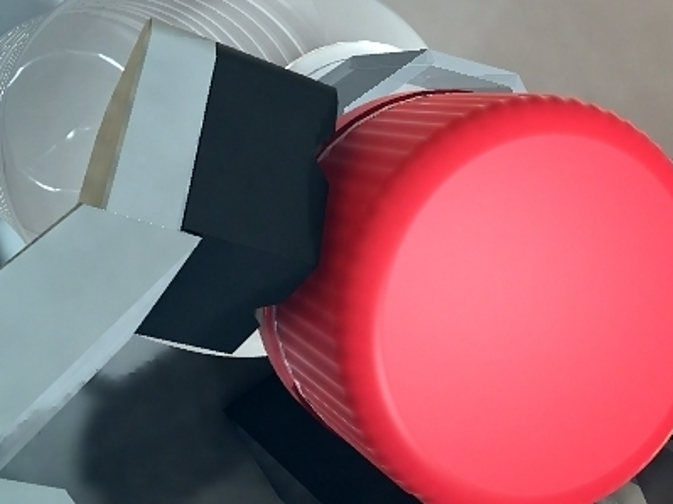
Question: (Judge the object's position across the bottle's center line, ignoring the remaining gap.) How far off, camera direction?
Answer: 3.5 mm too close to the camera.
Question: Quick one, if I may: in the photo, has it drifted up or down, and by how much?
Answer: Down, 7.8 mm
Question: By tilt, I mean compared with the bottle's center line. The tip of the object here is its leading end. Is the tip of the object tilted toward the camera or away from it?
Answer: away
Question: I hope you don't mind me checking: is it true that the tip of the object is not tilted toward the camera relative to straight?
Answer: Yes
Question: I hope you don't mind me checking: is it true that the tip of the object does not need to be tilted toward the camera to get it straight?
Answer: No
